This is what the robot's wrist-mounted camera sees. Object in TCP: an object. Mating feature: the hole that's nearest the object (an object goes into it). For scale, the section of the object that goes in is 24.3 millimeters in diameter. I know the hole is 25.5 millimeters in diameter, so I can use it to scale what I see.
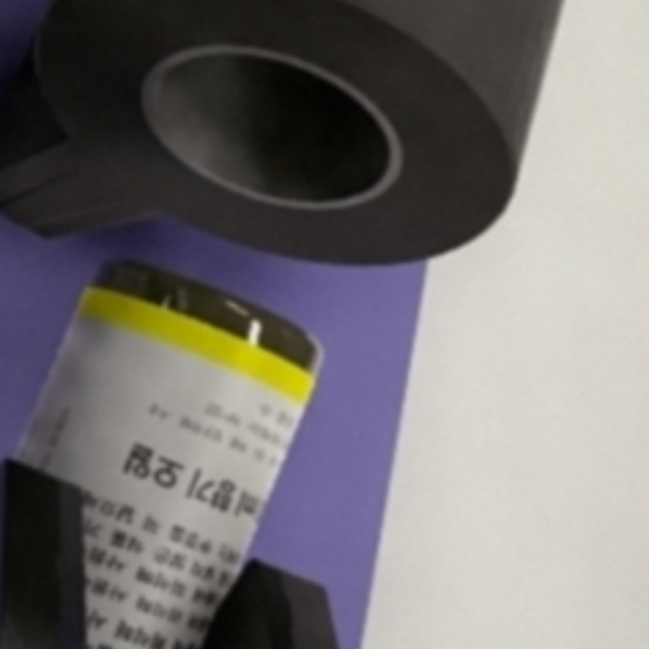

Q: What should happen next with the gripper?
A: Swing the object's rear end 3° right and 20° closer to the camera, pivoting on its leading end. Then slide it straight in.
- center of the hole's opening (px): (270, 131)
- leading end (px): (214, 301)
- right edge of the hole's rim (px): (387, 172)
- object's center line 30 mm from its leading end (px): (96, 592)
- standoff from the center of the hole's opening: 20.6 mm
